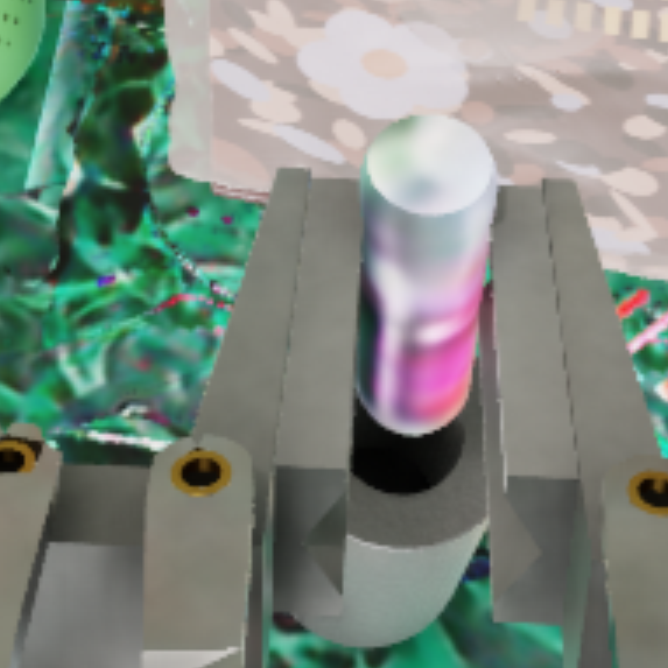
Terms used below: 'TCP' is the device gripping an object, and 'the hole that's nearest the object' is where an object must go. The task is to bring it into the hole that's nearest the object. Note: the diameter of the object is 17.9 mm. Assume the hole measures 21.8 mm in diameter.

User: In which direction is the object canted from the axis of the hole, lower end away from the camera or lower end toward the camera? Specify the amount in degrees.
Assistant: Toward, 3°
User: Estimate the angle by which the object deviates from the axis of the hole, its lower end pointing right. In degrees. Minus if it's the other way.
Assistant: 6
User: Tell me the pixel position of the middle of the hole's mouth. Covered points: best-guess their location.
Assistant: (399, 430)
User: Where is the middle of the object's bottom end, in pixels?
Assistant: (411, 387)
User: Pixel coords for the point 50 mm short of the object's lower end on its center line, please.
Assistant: (426, 203)
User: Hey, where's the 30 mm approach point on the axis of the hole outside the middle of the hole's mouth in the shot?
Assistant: (424, 353)
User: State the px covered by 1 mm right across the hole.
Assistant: 6.0
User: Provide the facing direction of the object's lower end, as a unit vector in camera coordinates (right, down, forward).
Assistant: [-0.03, 0.69, 0.72]
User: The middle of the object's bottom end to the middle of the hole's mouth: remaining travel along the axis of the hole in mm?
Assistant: 18.3 mm
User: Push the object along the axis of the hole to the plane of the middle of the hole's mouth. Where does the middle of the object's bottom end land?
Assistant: (397, 432)
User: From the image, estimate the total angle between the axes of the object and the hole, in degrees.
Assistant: 7°
